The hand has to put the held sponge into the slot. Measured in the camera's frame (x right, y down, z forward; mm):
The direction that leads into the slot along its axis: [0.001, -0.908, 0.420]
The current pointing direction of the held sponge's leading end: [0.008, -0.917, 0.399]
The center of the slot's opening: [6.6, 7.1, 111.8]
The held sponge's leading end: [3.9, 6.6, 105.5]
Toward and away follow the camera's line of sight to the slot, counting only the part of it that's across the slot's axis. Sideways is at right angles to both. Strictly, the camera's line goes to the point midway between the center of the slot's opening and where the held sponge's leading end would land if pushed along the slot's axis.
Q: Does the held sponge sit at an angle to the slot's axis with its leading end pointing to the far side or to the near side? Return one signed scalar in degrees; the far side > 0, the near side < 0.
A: -1

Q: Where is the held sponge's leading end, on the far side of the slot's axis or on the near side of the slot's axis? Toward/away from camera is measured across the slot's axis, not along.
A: Near side

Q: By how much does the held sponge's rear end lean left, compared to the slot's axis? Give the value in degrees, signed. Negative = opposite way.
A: 0

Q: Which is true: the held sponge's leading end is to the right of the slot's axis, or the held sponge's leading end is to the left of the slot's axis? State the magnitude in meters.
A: Left, 0.0024 m
